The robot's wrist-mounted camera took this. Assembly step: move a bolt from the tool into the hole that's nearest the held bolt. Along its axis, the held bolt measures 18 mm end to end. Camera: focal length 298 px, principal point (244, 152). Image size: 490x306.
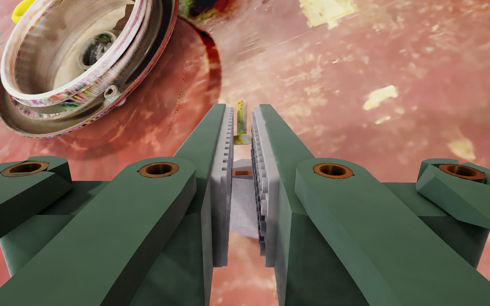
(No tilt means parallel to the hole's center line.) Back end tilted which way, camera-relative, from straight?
Away from the camera.

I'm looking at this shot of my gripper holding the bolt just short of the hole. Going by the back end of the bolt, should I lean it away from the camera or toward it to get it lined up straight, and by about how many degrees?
Toward the camera, 6.9°
